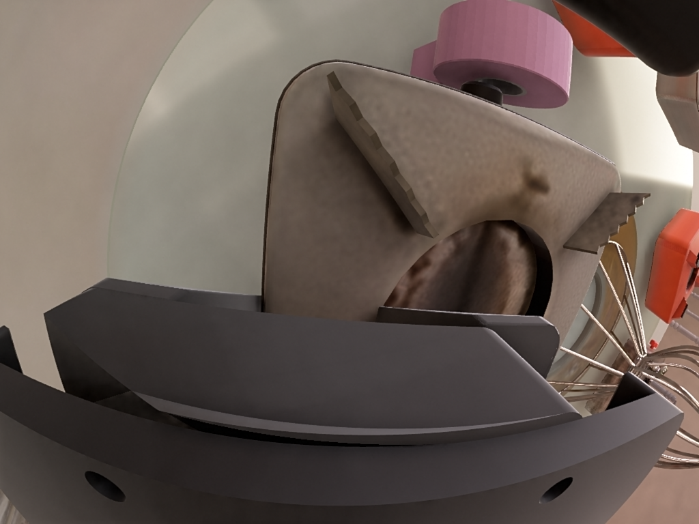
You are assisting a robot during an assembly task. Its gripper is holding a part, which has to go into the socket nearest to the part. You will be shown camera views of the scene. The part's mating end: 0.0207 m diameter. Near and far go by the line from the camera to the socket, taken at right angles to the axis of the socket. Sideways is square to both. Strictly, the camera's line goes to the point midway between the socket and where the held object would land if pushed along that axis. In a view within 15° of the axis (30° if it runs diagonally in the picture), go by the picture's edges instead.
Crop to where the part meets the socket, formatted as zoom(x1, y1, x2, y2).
zoom(380, 70, 590, 280)
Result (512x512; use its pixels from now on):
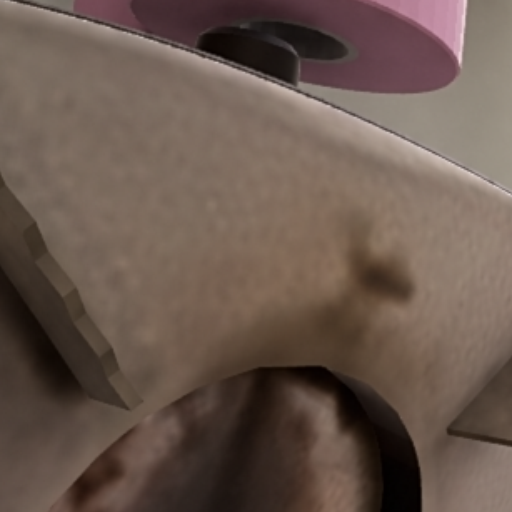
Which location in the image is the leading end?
(250, 39)
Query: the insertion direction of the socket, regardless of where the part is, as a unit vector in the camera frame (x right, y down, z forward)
[0.15, -0.93, -0.33]
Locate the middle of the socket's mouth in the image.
(293, 41)
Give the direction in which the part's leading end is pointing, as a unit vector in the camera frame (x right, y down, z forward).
[0.15, -0.91, -0.39]
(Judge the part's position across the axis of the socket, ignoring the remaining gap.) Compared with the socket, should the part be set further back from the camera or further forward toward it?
Further back
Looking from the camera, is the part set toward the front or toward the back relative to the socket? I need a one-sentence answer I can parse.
It is set toward the front.
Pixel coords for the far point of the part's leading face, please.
(250, 49)
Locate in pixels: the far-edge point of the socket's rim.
(290, 55)
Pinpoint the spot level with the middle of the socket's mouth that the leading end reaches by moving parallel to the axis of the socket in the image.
(252, 19)
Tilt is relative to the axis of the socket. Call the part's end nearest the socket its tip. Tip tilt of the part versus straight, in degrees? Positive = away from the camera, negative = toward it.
-3.2°
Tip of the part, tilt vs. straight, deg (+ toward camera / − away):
3.2°
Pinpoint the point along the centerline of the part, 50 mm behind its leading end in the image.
(201, 290)
